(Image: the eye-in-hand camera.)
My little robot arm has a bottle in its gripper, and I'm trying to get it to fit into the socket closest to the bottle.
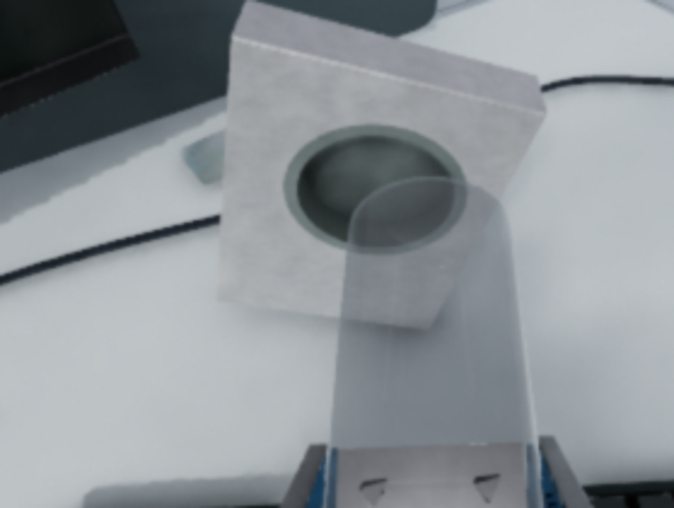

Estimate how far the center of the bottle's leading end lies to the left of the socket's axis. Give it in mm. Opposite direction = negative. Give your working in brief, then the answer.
Leading end at (429, 222), socket at (376, 197)
Gap along the axis ≈ 14.0 mm
Pushed straight in, it lands at (429, 197)
Its miss has a component of 52.4 px to the right
Scale that way ≈ 2.46 px/mm
Offset = 52.4 / 2.46 = 21.3 mm
So: -21.3
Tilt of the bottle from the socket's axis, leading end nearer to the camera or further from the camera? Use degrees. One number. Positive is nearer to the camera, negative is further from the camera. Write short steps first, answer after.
If it were straight, the bottle would be seen about 48° from end-on
It's seen about 53° from end-on
Its rear end leans 53 - 48 = 5° further from the camera, so its leading end points nearer to the camera
So: 5
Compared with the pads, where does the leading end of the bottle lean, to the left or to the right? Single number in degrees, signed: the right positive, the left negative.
1
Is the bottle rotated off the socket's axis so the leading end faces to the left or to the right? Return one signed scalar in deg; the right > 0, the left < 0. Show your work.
Leading end at (429, 222)
50 mm back along its center line: (431, 340)
If it were straight, that would be at (433, 333)
The difference has a component of 1.5 px to the left
At about 2.97 px/mm, that's 1.5 / 2.97 = 0.5 mm
Its rear end leans asin(0.5 / 50) = 1° that way, so its leading end points to the right
So: 1
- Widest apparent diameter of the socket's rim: 158 px
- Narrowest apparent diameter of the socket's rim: 111 px
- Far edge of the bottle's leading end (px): (427, 262)
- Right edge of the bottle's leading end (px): (502, 223)
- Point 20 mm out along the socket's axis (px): (374, 234)
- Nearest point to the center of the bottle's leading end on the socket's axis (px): (375, 222)
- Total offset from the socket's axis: 21.3 mm
